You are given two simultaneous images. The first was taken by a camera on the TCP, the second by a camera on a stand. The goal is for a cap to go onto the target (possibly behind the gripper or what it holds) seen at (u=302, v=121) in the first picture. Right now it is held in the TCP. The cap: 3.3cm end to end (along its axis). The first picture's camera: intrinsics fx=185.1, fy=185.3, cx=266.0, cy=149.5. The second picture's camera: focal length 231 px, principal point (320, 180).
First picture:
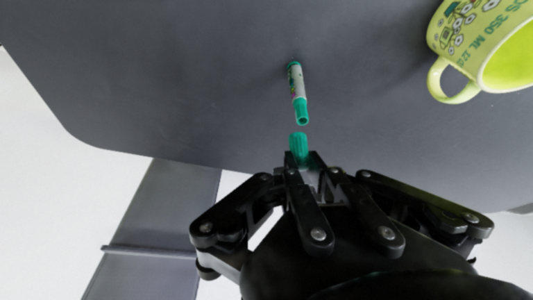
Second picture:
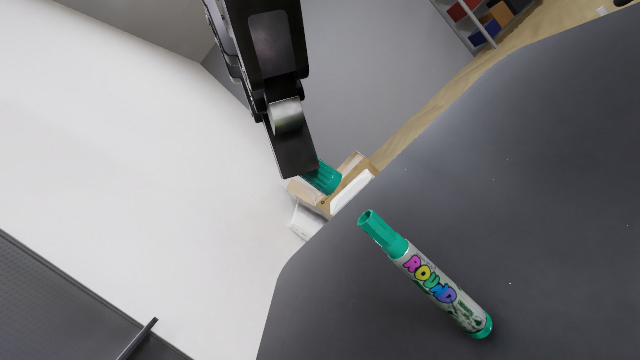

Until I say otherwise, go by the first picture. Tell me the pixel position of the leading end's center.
(297, 137)

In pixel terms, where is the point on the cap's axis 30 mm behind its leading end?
(300, 165)

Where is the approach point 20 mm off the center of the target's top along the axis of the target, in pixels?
(304, 134)

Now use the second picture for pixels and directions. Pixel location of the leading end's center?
(334, 184)

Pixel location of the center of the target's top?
(364, 217)

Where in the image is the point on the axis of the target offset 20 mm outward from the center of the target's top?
(341, 195)

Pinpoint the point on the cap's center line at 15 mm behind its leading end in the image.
(315, 171)

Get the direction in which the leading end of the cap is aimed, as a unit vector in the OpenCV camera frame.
[0.80, 0.56, 0.22]

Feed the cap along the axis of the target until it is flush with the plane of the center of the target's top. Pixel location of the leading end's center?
(362, 211)

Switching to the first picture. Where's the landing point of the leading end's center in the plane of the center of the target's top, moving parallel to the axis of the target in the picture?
(294, 118)

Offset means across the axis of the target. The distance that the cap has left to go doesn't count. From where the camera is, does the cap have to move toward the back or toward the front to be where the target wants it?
back

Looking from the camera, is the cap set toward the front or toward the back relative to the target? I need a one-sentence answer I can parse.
It is set toward the front.

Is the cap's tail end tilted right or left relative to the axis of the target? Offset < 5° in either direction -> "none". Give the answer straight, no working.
none

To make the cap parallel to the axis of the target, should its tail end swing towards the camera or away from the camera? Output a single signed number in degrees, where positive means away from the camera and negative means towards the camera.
-9

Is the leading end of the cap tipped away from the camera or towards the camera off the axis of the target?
towards
